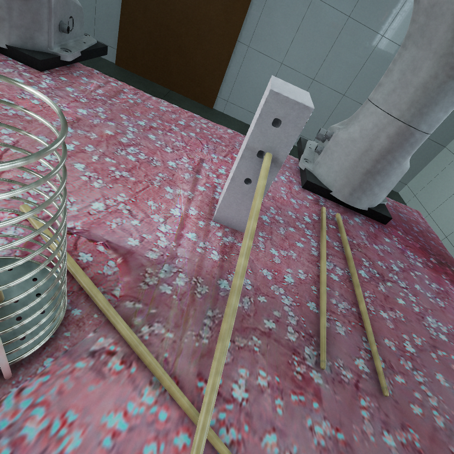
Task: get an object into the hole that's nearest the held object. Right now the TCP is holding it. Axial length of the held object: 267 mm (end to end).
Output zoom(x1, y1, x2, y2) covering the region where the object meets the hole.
zoom(230, 100, 330, 200)
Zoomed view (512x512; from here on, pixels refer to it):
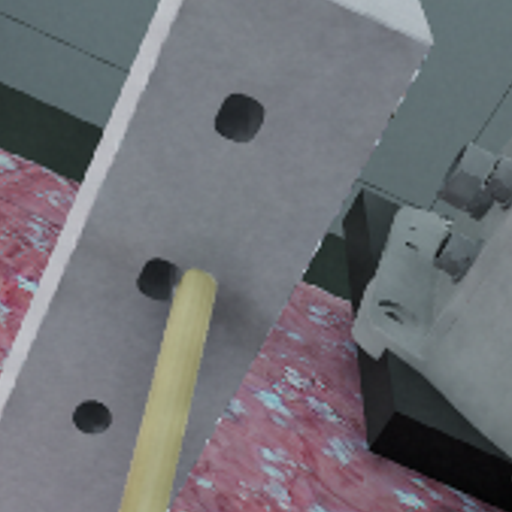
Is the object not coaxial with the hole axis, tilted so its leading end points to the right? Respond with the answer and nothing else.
yes
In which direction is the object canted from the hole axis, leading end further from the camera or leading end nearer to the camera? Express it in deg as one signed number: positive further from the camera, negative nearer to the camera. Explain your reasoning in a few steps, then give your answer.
Leading end at (198, 279)
50 mm back along its center line: (151, 472)
If it were straight, that would be at (188, 412)
The difference has a component of 68.7 px further from the camera
At about 5.5 px/mm, that's 68.7 / 5.5 = 12.5 mm
Its rear end leans asin(12.5 / 50) = 14° that way, so its leading end points nearer to the camera
Answer: -14
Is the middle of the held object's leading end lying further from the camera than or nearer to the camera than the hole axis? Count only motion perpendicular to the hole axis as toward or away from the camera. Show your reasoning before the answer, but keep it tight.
Leading end at (198, 279), hole at (160, 279)
Gap along the axis ≈ 3.2 mm
Pushed straight in, it lands at (199, 272)
Its miss has a component of 10.7 px nearer to the camera
Scale that way ≈ 5.12 px/mm
Offset = 10.7 / 5.12 = 2.1 mm
Answer: nearer
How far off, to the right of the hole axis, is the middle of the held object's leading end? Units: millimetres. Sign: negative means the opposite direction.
7.1
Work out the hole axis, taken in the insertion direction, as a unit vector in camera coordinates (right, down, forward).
[0.15, -0.62, 0.77]
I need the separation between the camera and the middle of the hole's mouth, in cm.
26.8 cm
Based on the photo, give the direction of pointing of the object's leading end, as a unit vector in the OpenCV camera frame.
[0.24, -0.79, 0.57]
